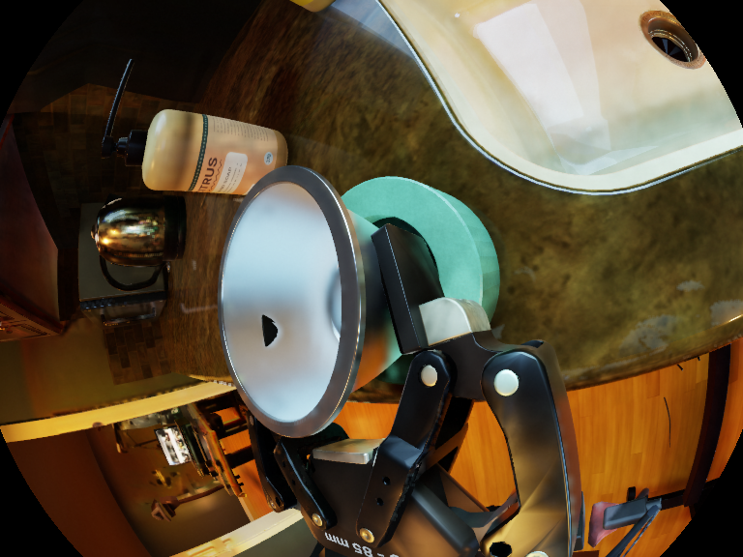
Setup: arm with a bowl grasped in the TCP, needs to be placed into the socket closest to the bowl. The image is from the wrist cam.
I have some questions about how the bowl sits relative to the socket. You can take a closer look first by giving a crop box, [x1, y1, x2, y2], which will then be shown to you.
[180, 140, 460, 420]
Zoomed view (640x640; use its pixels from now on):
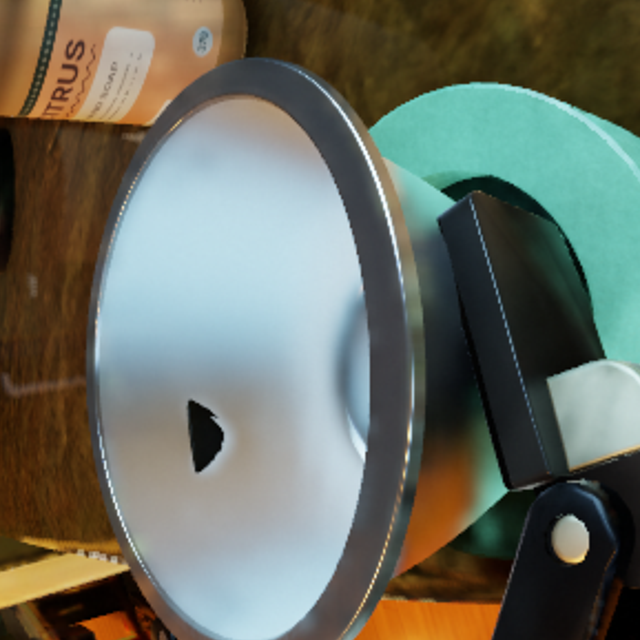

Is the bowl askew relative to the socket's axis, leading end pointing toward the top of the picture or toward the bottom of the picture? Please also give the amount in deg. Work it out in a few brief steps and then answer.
Leading end at (437, 367)
50 mm back along its center line: (225, 369)
If it were straight, that would be at (228, 414)
The difference has a component of 44.5 px toward the top of the picture
At about 6.58 px/mm, that's 44.5 / 6.58 = 6.8 mm
Its tail end leans asin(6.8 / 50) = 8° that way, so its leading end points toward the bottom of the picture
Final answer: 8° down
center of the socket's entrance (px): (451, 328)
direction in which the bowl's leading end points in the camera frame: [0.64, 0.05, 0.77]
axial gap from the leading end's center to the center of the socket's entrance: 5.9 mm
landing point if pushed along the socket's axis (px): (454, 363)
